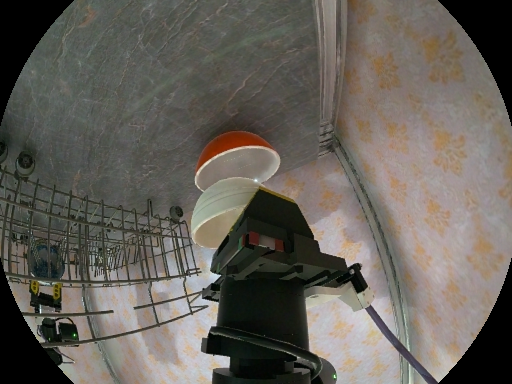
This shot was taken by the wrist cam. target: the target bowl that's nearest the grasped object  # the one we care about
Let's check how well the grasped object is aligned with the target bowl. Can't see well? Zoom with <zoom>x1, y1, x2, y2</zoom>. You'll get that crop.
<zoom>160, 100, 340, 280</zoom>
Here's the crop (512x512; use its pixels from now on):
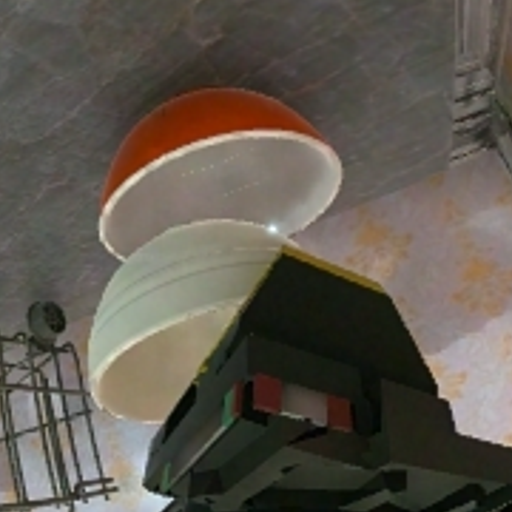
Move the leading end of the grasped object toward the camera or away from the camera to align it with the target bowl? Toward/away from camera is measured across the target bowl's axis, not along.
toward
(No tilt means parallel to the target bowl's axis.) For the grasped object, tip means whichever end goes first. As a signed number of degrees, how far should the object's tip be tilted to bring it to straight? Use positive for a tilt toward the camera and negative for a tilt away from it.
+11°
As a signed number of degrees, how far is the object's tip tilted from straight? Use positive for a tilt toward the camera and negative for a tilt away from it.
-11°
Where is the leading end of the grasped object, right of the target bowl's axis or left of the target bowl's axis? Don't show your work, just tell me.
left
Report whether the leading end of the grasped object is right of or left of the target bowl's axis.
left
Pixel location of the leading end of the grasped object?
(195, 253)
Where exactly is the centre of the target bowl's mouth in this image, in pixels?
(225, 213)
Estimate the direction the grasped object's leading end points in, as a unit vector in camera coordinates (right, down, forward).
[-0.29, -0.80, 0.53]
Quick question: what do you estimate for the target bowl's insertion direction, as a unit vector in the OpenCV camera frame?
[-0.29, -0.89, 0.36]
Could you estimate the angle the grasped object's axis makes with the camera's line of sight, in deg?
55 deg
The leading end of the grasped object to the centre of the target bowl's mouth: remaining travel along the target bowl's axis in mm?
11 mm
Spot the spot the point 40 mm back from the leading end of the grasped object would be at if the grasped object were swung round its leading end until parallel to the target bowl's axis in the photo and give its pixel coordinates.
(216, 331)
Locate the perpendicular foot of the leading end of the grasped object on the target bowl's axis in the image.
(231, 233)
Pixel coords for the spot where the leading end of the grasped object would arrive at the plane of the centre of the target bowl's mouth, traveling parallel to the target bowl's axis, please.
(189, 233)
